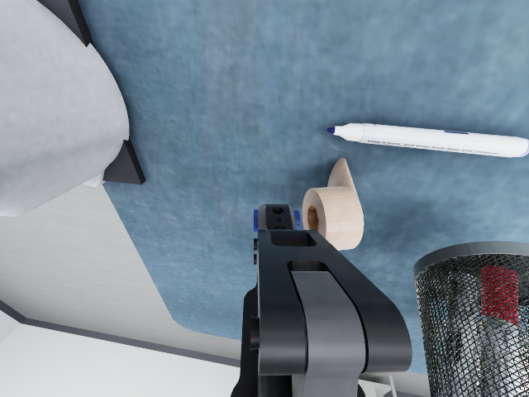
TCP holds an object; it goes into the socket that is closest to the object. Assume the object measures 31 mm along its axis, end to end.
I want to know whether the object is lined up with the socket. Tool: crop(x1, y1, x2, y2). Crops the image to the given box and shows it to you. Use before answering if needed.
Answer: crop(230, 150, 340, 260)
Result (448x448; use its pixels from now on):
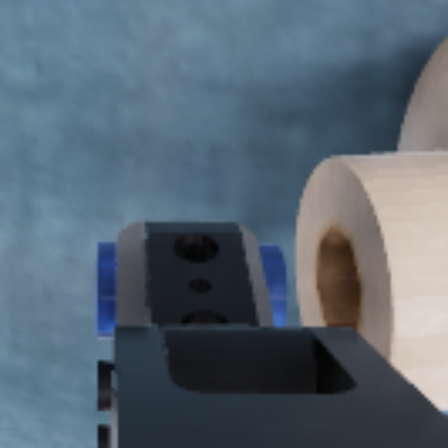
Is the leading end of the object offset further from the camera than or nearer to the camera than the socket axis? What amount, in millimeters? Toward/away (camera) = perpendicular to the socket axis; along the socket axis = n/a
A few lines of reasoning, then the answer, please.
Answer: Leading end at (278, 289), socket at (337, 285)
Gap along the axis ≈ 12.0 mm
Pushed straight in, it lands at (345, 284)
Its miss has a component of 8.0 px nearer to the camera
Scale that way ≈ 2.11 px/mm
Offset = 8.0 / 2.11 = 3.8 mm
=> Nearer, 3.8 mm
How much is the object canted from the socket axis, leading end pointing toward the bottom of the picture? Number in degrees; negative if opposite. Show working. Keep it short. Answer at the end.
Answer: Leading end at (278, 289)
30 mm back along its center line: (103, 290)
If it were straight, that would be at (104, 303)
The difference has a component of 13.2 px toward the top of the picture
At about 5.99 px/mm, that's 13.2 / 5.99 = 2.2 mm
Its rear end leans asin(2.2 / 30) = 4° that way, so its leading end points toward the bottom of the picture
=> 4
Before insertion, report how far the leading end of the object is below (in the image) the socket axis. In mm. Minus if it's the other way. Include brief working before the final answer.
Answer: Leading end at (278, 289), socket at (337, 285)
Gap along the axis ≈ 12.0 mm
Pushed straight in, it lands at (345, 284)
Its miss has a component of 0.4 px toward the top of the picture
Scale that way ≈ 5.73 px/mm
Offset = 0.4 / 5.73 = 0.1 mm
=> -0.1
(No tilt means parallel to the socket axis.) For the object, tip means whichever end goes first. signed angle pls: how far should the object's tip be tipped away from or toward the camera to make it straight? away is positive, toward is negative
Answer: +5°
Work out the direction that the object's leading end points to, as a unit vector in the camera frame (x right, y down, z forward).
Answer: [1.00, 0.00, 0.05]
